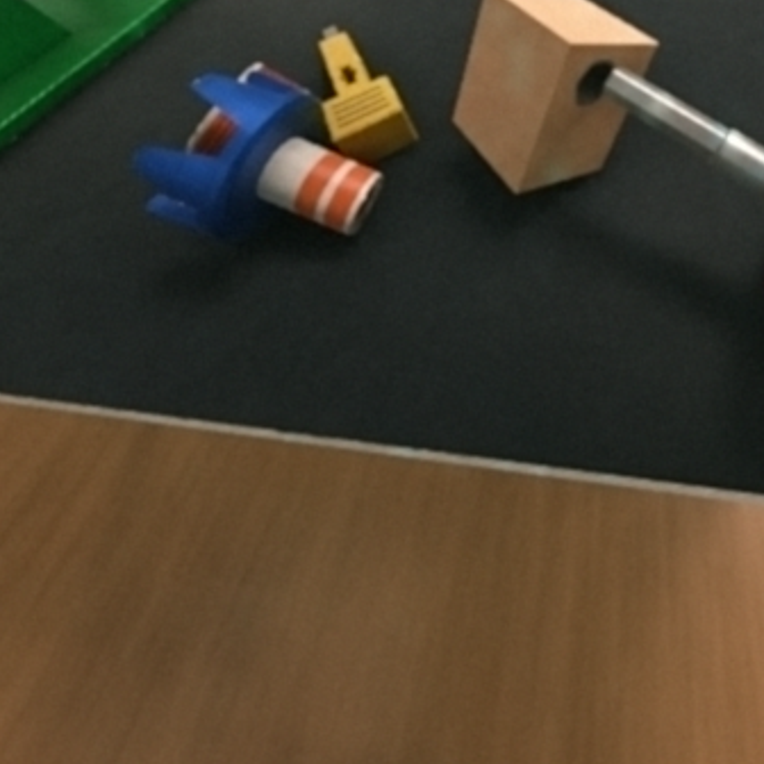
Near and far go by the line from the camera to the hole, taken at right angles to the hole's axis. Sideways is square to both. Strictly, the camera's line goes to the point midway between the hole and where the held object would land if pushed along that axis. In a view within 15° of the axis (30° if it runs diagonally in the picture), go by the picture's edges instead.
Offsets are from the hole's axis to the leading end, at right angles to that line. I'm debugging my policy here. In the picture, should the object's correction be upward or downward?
Downward
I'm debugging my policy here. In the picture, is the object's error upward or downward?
Upward
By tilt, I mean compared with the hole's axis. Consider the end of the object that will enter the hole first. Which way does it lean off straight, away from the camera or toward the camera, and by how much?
Toward the camera, 20°
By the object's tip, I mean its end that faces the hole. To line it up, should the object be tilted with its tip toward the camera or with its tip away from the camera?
Tilt it 20° with its tip away from the camera.
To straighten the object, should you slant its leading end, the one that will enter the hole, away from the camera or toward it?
away
